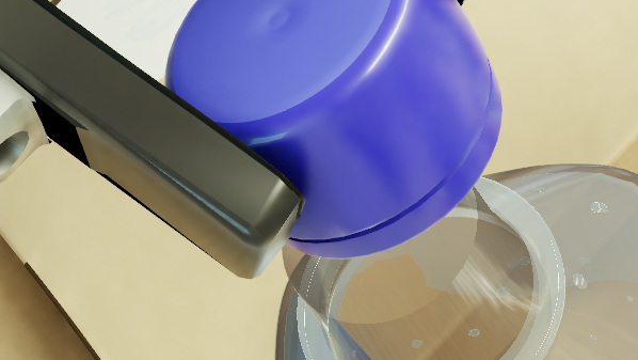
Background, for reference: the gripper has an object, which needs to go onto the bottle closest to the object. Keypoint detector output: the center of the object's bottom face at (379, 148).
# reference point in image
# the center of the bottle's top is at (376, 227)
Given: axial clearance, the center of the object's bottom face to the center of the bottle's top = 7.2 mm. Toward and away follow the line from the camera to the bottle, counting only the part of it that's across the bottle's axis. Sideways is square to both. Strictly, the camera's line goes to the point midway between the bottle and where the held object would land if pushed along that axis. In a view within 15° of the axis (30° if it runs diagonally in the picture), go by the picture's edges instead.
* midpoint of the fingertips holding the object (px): (385, 106)
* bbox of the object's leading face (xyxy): [262, 42, 507, 263]
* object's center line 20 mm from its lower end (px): (287, 31)
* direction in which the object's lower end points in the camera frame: [0.52, 0.56, 0.65]
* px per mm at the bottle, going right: 9.1
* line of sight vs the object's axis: 47°
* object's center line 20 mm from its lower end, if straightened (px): (312, 48)
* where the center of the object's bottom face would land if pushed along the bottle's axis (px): (399, 179)
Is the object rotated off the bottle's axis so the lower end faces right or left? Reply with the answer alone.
right
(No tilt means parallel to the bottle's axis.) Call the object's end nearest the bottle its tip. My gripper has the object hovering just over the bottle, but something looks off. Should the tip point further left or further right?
Further left.
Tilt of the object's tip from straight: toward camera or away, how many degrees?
Toward, 12°
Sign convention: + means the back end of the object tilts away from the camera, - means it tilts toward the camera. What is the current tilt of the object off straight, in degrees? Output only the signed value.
+12
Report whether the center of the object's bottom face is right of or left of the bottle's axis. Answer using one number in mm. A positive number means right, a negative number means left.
5.2
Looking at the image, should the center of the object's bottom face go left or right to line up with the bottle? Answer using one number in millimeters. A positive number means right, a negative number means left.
-5.2
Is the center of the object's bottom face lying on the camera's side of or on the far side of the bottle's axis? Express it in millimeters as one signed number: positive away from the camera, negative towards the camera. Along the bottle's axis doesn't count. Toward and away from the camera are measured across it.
3.5
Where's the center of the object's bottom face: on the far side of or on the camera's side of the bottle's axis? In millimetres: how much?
far side, 3.5 mm
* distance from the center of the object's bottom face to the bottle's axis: 6.3 mm
